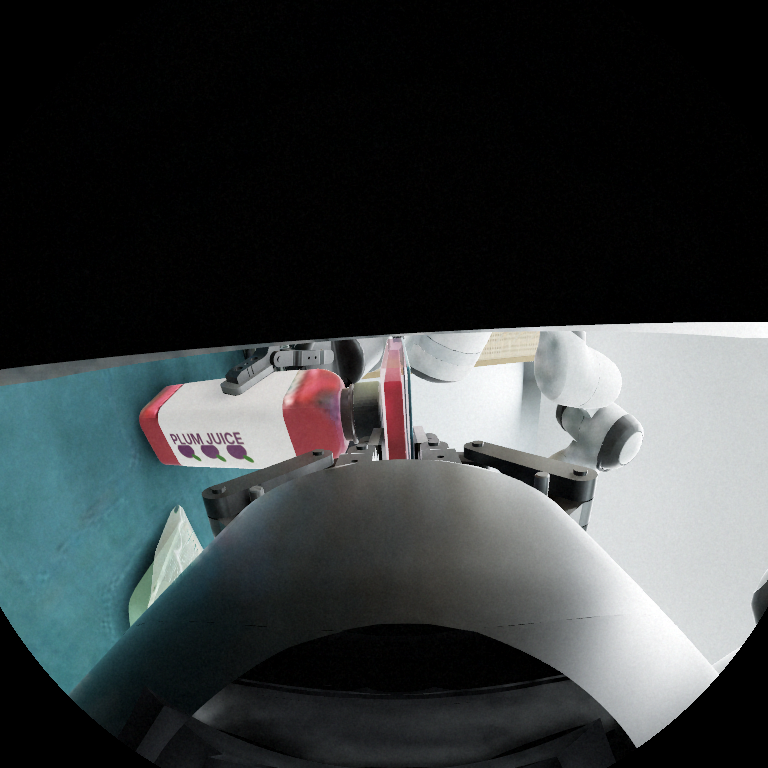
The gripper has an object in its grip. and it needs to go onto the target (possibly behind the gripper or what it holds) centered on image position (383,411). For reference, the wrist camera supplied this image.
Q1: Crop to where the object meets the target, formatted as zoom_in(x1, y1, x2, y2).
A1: zoom_in(210, 230, 530, 550)
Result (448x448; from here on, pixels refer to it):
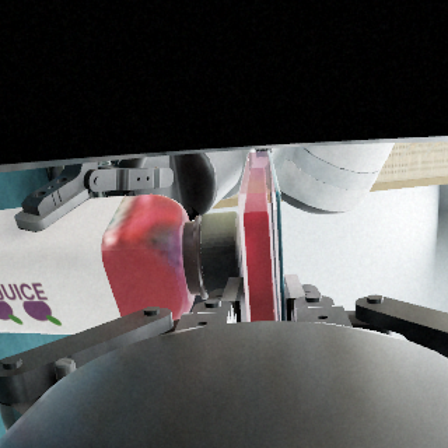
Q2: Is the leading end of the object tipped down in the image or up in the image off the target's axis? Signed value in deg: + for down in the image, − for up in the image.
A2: -1
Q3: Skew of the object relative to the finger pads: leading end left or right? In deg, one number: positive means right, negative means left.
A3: -90
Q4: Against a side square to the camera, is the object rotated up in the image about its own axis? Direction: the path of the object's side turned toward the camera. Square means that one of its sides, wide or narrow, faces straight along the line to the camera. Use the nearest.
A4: No
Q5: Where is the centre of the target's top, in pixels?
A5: x=242, y=254
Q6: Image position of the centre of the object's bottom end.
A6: x=250, y=254
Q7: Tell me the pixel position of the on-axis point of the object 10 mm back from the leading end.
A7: x=270, y=253
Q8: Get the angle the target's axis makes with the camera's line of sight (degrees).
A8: 87 degrees
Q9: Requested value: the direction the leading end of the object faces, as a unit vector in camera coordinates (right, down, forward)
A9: [-1.00, 0.06, 0.05]
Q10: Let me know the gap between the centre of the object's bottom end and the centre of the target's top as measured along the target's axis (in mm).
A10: 4 mm
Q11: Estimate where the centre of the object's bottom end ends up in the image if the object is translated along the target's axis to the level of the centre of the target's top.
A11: x=242, y=255
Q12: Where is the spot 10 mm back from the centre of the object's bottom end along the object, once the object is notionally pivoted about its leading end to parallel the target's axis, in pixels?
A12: x=270, y=252
